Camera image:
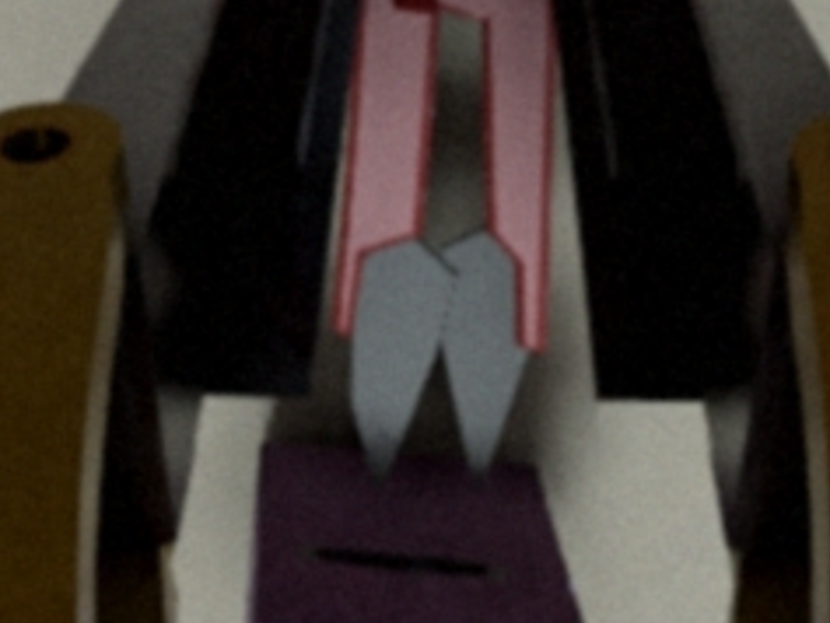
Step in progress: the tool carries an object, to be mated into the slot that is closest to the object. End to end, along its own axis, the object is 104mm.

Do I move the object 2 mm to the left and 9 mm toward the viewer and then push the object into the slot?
No. Tilt the object's rear end 4° to the right and 9° away from the viewer, pivoting on its leading end. Then make that move, and slide it straight in.
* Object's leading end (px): (427, 496)
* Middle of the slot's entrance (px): (402, 562)
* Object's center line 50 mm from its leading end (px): (450, 120)
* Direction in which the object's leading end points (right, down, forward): [-0.05, 0.89, 0.46]
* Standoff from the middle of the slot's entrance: 5 mm
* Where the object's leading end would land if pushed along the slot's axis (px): (422, 528)
